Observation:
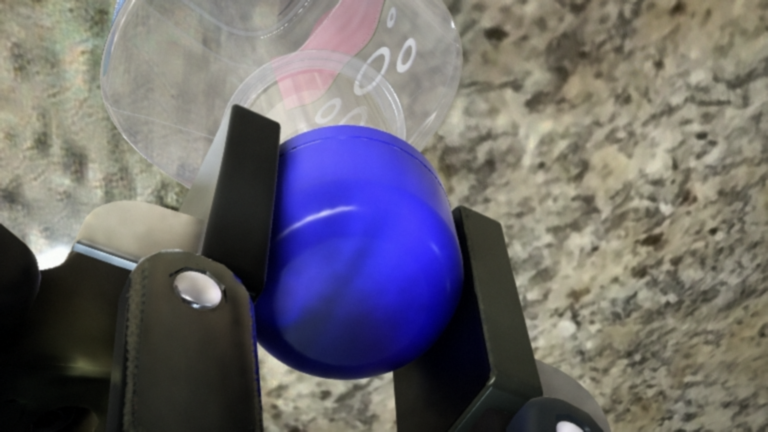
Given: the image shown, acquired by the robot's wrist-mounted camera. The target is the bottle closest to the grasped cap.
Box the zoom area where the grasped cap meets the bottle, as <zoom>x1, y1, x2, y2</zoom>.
<zoom>200, 80, 520, 400</zoom>
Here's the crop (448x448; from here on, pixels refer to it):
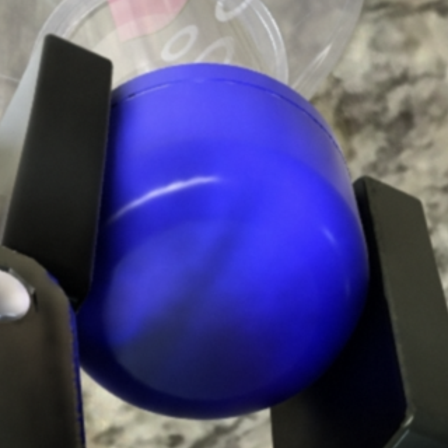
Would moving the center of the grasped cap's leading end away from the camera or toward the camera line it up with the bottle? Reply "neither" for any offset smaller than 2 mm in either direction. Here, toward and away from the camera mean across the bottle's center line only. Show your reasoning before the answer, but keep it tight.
Leading end at (201, 198), bottle at (188, 163)
Gap along the axis ≈ 7.3 mm
Pushed straight on, it lands at (189, 167)
Its miss has a component of 3.4 px away from the camera
Scale that way ≈ 8.12 px/mm
Offset = 3.4 / 8.12 = 0.4 mm
So: neither
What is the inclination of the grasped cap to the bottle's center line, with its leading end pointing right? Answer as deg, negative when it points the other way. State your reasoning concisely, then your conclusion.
Leading end at (201, 198)
20 mm back along its center line: (211, 308)
If it were straight, that would be at (240, 304)
The difference has a component of 28.1 px left
At about 11.23 px/mm, that's 28.1 / 11.23 = 2.5 mm
Its rear end leans asin(2.5 / 20) = 7° that way, so its leading end points right
So: 7
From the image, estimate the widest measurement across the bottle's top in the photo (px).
234
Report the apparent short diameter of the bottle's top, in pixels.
204
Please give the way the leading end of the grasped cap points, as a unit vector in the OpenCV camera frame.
[-0.08, -0.48, 0.87]
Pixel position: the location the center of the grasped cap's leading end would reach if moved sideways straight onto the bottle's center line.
(200, 195)
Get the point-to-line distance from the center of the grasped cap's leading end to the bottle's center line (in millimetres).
0.4
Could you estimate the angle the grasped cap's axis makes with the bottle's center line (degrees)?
7
